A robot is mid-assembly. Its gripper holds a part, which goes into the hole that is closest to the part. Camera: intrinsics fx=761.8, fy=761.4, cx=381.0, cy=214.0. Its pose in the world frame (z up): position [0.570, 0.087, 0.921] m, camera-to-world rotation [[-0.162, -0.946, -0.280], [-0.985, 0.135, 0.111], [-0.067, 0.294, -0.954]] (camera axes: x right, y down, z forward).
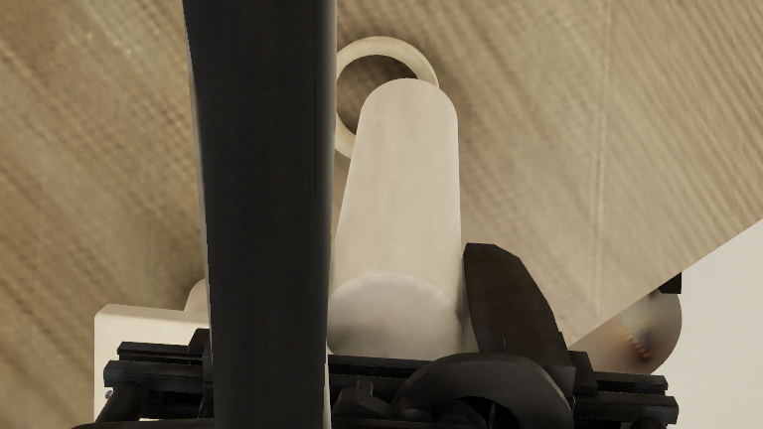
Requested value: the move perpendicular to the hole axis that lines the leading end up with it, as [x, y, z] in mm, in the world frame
[4.1, 10.6, 0.0]

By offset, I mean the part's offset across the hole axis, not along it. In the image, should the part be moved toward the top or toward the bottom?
Top

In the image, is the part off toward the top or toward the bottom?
Bottom

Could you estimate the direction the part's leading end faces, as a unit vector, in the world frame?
[0.29, -0.07, -0.95]

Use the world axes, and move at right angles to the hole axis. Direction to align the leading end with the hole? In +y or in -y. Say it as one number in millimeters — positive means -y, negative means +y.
-10.6

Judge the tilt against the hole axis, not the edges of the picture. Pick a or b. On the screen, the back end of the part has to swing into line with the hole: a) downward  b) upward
b

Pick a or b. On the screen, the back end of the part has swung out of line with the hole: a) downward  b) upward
a

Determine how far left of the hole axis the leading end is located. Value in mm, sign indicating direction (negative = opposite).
-11.1

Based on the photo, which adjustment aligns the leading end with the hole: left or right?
left

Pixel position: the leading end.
(408, 123)

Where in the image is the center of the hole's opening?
(376, 104)

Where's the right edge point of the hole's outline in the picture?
(426, 104)

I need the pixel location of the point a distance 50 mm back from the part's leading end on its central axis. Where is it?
(396, 217)

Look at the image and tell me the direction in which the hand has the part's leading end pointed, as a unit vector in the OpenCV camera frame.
[0.09, -0.57, 0.82]

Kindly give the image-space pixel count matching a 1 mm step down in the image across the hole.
3.1

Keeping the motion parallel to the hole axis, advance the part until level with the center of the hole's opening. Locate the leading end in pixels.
(410, 111)
